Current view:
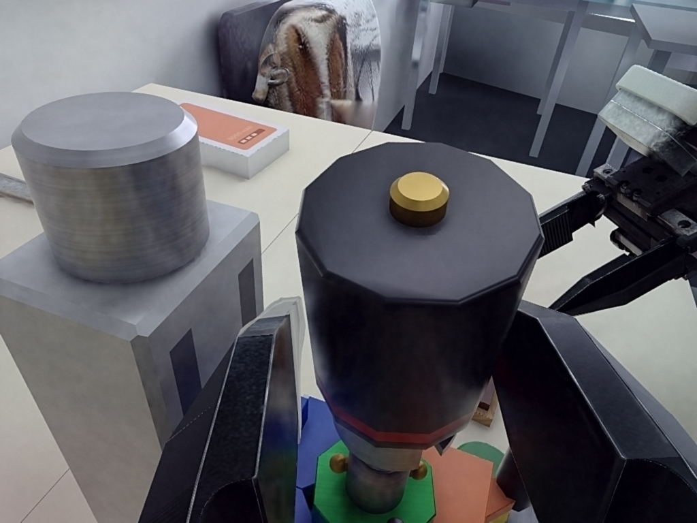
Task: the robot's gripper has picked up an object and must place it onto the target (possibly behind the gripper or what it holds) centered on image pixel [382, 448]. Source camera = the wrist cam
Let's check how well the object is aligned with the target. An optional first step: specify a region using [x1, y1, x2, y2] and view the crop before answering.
[260, 210, 550, 500]
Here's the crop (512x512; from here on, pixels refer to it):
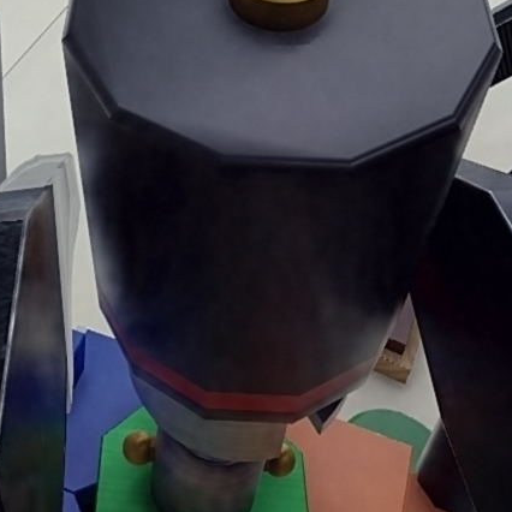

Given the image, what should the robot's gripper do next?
Swing the object's upper end 3° right and 11° to the far side, pivoting on its bottom. Move the object 7.4 mm to the near side. Then push it straight on.
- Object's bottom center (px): (239,346)
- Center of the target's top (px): (215,420)
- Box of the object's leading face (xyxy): [126, 249, 352, 462]
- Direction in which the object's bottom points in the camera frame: [0.02, 0.67, 0.74]
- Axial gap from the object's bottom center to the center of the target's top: 6.6 mm
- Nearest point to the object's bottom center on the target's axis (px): (221,392)
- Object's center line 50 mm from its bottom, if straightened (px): (305,35)
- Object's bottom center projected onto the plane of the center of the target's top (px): (232,375)
